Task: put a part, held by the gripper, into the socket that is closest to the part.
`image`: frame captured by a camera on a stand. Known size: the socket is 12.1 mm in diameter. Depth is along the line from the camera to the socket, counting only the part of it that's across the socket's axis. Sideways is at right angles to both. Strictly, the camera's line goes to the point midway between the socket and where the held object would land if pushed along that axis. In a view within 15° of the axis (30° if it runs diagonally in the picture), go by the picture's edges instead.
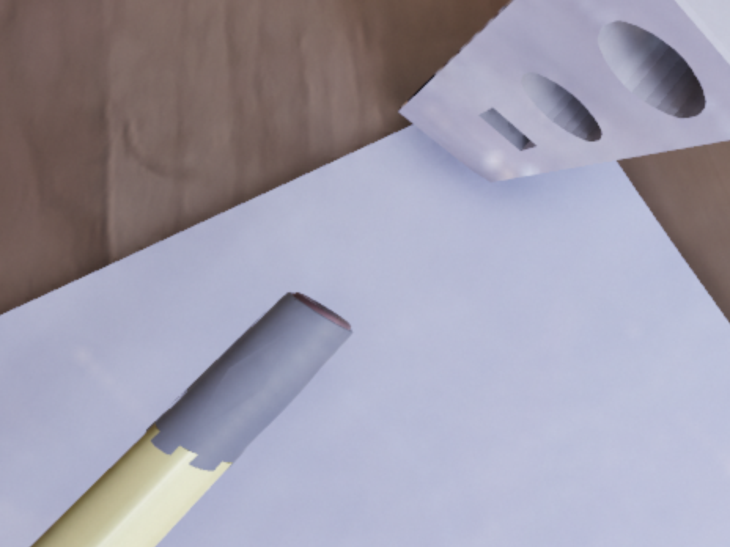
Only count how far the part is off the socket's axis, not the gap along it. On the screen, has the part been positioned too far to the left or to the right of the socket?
It has been positioned too far to the left.
